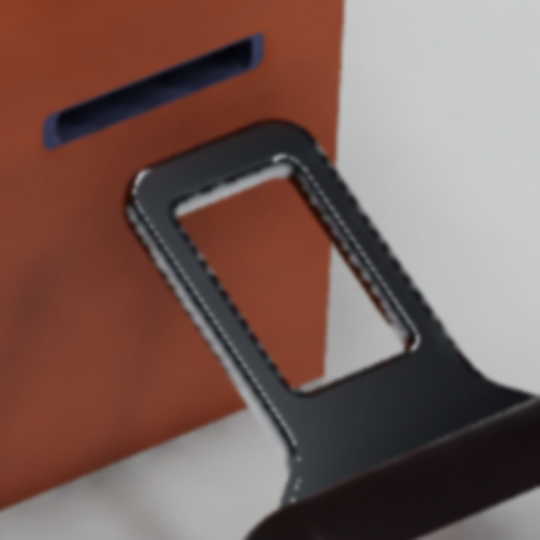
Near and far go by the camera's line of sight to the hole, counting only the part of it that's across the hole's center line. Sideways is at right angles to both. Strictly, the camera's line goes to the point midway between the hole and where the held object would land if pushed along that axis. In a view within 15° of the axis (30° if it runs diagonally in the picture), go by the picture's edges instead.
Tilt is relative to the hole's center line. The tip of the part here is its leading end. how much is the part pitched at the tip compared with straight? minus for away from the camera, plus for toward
+11°

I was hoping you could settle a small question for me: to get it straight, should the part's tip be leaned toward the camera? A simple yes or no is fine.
No

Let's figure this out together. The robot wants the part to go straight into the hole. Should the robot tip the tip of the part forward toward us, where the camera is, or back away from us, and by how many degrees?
Back away from us, 11 degrees.

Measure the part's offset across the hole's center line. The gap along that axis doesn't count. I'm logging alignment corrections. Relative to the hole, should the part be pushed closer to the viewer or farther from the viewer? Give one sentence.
It should be pushed closer to the viewer.

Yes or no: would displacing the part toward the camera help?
Yes

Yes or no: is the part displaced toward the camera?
No
